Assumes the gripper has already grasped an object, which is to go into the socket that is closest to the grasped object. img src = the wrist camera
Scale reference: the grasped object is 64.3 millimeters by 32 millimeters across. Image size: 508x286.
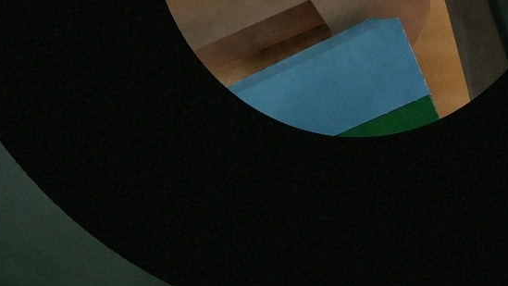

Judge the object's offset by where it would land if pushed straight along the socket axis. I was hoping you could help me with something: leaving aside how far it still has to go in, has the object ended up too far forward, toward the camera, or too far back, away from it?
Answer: back
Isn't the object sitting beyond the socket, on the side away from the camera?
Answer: Yes
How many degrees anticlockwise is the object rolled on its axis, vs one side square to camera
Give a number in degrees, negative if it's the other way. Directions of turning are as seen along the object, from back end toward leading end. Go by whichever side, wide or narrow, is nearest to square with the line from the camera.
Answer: 14
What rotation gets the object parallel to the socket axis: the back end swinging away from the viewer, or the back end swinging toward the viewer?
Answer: away
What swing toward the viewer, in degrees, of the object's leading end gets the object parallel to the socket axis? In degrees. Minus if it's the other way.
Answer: 10
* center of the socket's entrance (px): [205, 84]
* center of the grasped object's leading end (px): [282, 95]
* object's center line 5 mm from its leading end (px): [287, 113]
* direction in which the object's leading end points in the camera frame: [-0.27, -0.89, 0.38]
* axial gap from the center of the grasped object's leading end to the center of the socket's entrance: 7 mm
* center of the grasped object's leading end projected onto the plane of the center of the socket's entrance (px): [274, 71]
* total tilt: 10°
